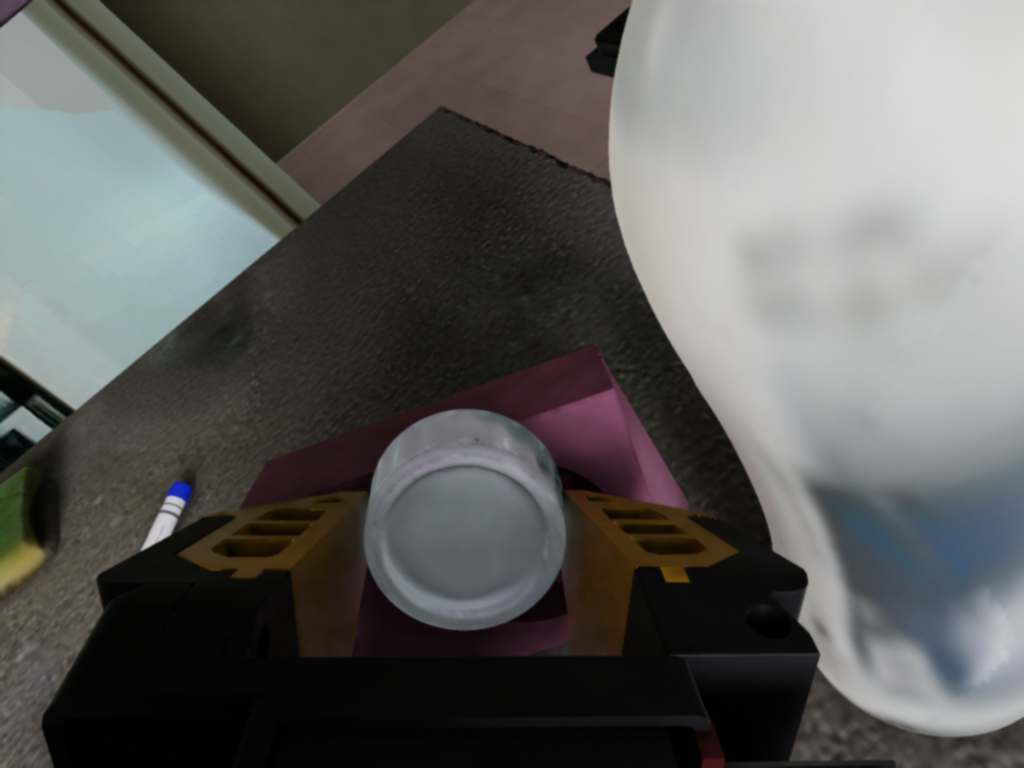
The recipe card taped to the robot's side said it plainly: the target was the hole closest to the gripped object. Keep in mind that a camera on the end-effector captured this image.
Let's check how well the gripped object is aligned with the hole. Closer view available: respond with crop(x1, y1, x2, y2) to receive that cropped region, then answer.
crop(100, 170, 650, 720)
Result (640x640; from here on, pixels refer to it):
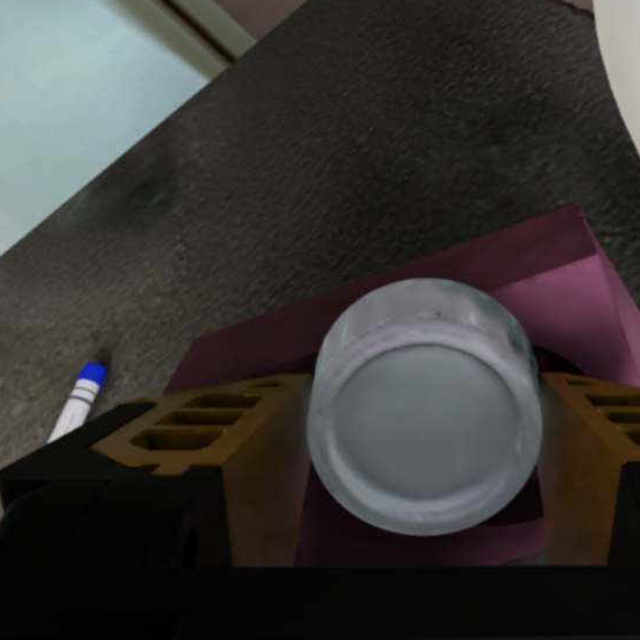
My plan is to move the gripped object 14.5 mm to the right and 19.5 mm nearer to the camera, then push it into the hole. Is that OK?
Not yet. That move goes the wrong way. Swing the gripped object's rear end 8° further from the camera, pivoting on its leading end. Move the gripped object 14.5 mm to the right and 19.5 mm further from the camera. Then guide it straight in.
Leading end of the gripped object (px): (427, 383)
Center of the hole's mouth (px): (496, 438)
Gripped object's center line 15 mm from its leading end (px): (426, 415)
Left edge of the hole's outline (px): (385, 443)
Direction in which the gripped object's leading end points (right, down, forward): [-0.05, -0.25, 0.97]
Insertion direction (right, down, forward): [-0.04, -0.39, 0.92]
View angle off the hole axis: 36°
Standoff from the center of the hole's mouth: 6.8 mm
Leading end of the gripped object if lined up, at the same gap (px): (498, 457)
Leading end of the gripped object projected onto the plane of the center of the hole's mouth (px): (427, 366)
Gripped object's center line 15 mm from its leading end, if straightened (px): (425, 425)
